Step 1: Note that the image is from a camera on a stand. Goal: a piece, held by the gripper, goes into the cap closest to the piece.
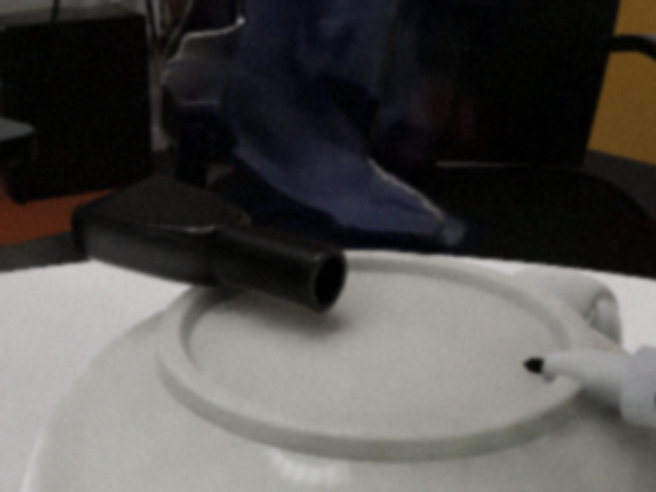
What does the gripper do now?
Tilt the piece's back end 6.3° down in the image and 5.6° away from the camera, pivoting on its leading end. Shift the piece 3.4 mm up in the image and 8.0 mm toward the camera. Then slide it straight in.

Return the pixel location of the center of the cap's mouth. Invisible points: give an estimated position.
[328, 280]

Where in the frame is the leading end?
[521, 362]

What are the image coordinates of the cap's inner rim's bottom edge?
[321, 304]

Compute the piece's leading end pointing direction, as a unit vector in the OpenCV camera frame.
[-0.71, -0.20, 0.67]

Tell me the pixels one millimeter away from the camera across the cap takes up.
3.5

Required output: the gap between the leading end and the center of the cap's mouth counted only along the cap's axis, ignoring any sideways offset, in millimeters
28.9 mm

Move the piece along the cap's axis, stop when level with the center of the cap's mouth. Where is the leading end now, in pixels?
[347, 309]
